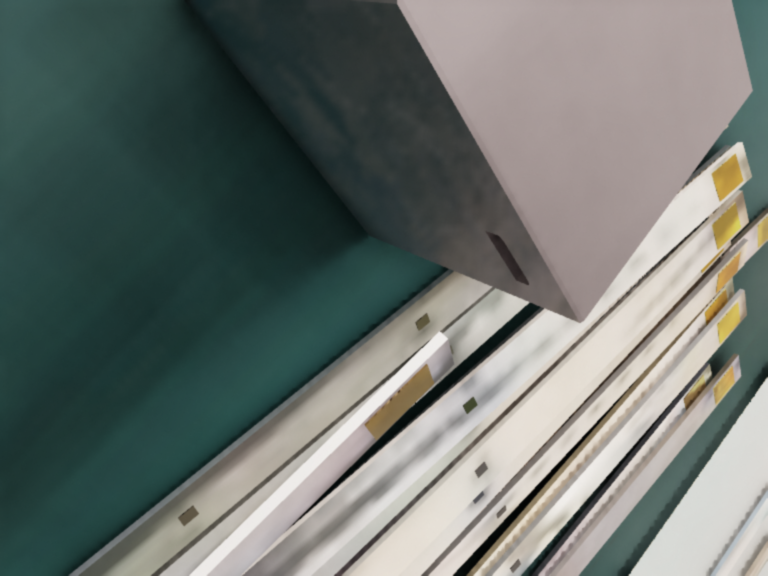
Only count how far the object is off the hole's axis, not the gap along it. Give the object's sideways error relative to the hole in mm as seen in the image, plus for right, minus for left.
+0.7 mm
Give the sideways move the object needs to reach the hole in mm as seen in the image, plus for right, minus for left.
-0.7 mm
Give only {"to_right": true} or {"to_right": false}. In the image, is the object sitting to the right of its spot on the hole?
{"to_right": true}
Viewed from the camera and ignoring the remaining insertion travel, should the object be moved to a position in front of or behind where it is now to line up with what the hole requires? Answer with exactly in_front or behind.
behind
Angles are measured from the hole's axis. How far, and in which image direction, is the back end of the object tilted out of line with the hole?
8° to the left
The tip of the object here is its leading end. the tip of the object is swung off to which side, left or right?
right
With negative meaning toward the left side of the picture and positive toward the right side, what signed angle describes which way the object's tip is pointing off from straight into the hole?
+8°
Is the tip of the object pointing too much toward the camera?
Yes
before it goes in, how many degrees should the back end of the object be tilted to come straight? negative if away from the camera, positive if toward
+2°
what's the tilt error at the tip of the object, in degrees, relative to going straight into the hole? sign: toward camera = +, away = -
+2°
